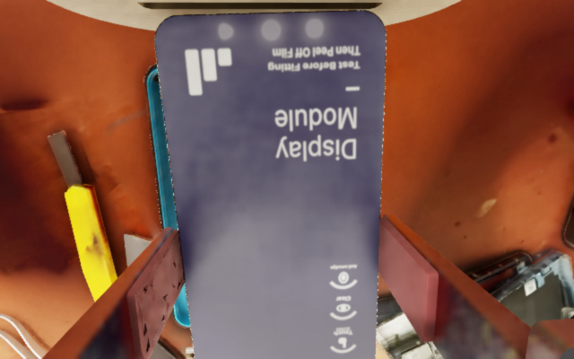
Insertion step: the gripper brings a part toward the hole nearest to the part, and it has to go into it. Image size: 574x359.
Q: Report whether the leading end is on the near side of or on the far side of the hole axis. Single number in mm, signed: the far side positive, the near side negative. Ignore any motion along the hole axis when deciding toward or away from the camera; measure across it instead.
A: +1.0
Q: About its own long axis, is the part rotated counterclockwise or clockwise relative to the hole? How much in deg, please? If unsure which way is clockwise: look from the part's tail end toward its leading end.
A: counterclockwise, 2°
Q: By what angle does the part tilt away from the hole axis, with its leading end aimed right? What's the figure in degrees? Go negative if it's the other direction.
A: -1
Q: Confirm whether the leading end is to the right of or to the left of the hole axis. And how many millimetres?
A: right, 2.4 mm
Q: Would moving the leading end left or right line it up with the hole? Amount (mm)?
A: left, 2.4 mm
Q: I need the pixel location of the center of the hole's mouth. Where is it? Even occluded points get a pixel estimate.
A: (263, 6)
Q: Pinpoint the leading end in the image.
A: (271, 14)
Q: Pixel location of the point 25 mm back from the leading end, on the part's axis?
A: (274, 94)
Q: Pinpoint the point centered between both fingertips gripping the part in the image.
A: (281, 248)
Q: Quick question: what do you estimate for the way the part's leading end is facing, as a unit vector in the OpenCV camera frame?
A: [-0.04, -0.97, -0.25]
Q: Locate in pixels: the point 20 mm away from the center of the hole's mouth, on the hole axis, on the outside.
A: (265, 72)
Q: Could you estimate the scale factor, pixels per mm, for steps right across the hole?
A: 3.1
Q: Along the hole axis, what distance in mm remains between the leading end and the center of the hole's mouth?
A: 2.2 mm
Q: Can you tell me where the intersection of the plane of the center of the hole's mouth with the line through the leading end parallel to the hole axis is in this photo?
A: (270, 6)
